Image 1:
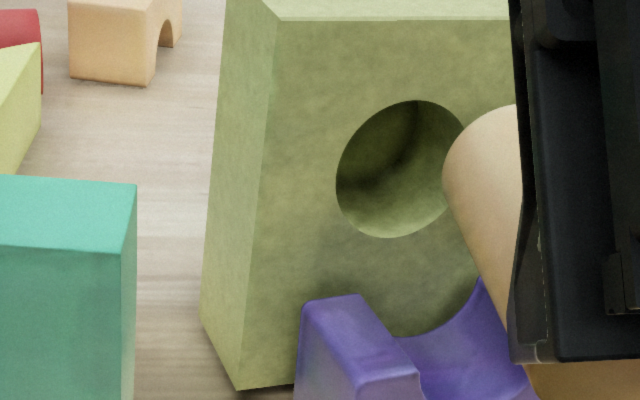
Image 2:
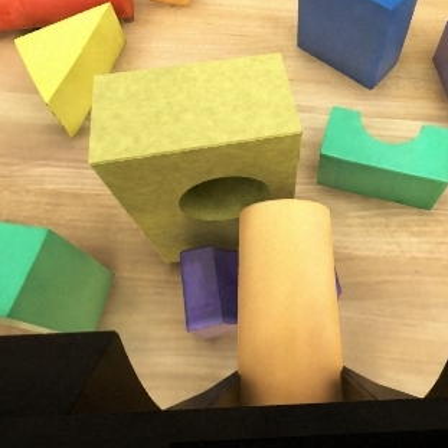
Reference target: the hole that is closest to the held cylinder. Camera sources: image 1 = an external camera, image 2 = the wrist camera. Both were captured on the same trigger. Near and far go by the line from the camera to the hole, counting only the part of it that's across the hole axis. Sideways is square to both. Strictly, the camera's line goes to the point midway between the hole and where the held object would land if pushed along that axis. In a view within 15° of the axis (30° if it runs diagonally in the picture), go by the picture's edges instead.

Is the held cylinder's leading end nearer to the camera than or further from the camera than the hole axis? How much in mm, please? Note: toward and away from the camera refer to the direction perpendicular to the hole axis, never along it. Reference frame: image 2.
6.5 mm nearer

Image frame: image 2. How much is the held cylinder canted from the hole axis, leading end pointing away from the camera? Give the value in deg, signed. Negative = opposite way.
-7

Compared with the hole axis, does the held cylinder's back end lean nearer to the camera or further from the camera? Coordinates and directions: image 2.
further

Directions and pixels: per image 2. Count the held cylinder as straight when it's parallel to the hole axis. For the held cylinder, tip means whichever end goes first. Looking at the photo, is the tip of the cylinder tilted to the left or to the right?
To the right.

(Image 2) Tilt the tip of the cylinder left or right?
Left
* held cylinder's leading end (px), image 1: (507, 165)
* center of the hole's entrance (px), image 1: (403, 171)
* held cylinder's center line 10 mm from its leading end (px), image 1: (519, 186)
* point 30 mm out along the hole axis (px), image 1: (451, 222)
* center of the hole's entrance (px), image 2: (225, 200)
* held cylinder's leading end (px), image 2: (284, 212)
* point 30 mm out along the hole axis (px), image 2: (234, 264)
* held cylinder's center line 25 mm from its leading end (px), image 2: (285, 273)
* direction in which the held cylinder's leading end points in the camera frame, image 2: [-0.03, -0.91, 0.41]
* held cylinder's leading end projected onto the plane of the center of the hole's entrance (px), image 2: (277, 183)
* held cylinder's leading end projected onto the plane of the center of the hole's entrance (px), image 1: (483, 143)

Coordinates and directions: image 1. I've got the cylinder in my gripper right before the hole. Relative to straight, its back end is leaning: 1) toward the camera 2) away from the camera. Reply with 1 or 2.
1

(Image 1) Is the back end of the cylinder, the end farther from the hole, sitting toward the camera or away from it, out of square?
Toward the camera

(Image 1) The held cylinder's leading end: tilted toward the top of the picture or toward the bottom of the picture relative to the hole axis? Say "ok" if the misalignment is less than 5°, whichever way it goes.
up

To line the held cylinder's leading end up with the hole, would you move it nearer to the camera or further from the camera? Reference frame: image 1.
nearer

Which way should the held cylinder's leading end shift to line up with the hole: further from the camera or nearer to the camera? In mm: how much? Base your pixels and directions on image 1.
13.6 mm nearer
